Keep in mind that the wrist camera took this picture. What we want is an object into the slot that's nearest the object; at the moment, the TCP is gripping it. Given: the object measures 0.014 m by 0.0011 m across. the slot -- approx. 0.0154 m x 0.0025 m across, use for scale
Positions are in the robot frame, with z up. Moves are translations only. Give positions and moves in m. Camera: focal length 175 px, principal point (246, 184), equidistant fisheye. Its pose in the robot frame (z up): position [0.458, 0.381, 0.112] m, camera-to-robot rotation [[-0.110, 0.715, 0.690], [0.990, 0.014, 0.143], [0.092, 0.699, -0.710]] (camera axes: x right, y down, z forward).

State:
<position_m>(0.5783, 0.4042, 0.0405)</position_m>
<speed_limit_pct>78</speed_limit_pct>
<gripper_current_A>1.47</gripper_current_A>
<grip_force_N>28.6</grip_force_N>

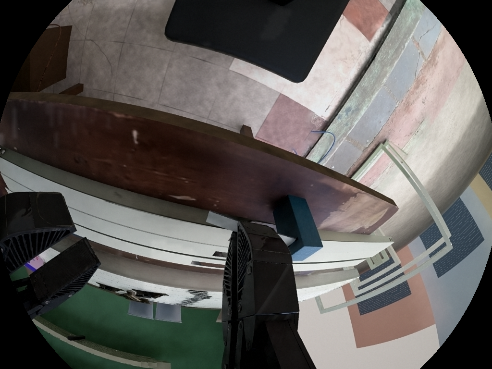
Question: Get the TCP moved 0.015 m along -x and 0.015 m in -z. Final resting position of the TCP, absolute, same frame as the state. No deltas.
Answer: (0.5633, 0.4042, 0.0255)
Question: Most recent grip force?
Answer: 28.6 N
